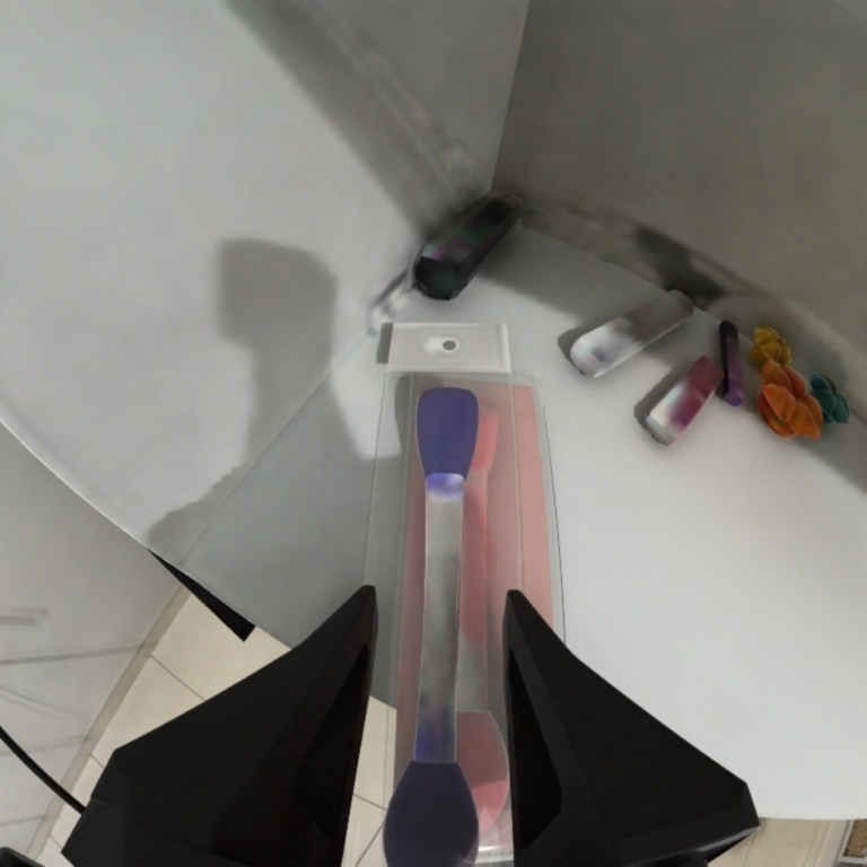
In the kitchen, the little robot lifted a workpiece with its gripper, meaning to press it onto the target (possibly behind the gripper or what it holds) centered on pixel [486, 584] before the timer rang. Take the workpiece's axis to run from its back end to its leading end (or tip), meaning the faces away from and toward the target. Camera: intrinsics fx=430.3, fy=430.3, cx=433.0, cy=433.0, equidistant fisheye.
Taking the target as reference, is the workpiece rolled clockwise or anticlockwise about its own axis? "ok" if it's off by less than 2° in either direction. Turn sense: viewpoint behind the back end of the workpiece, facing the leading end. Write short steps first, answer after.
Across its leading end, its midline runs from (364, 572) to (521, 576)
Matched to the target, that would run from (363, 573) to (521, 576)
So it's rolled about 0°
=> ok
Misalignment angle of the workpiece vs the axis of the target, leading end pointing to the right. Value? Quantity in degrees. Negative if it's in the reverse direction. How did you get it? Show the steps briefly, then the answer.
Leading end at (442, 576)
10 mm back along its center line: (441, 567)
If it were straight, that would be at (447, 567)
The difference has a component of 5.5 px to the left
At about 3.9 px/mm, that's 5.5 / 3.9 = 1.4 mm
Its back end leans asin(1.4 / 10) = 8° that way, so its leading end points to the right
=> +8
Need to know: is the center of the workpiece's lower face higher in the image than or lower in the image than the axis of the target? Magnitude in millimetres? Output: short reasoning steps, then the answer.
Leading end at (442, 576), target at (486, 584)
Gap along the axis ≈ 12.3 mm
Pushed straight on, it lands at (437, 585)
Its miss has a component of 2.1 px toward the bottom of the picture
Scale that way ≈ 3.14 px/mm
Offset = 2.1 / 3.14 = 0.7 mm
=> 0.7 mm lower
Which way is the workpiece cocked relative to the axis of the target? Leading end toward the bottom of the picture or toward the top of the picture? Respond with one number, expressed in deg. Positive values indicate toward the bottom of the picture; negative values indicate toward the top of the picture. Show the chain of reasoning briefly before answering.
Leading end at (442, 576)
10 mm back along its center line: (441, 567)
If it were straight, that would be at (447, 567)
The difference has a component of 0.8 px toward the bottom of the picture
At about 3.74 px/mm, that's 0.8 / 3.74 = 0.2 mm
Its back end leans asin(0.2 / 10) = 1° that way, so its leading end points toward the top of the picture
=> -1
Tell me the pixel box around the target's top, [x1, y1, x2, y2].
[403, 388, 555, 820]
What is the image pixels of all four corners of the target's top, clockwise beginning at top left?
(425, 388), (534, 399), (555, 812), (403, 820)
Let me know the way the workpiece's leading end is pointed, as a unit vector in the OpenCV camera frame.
[0.04, 0.52, 0.85]
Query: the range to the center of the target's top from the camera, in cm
13.6 cm
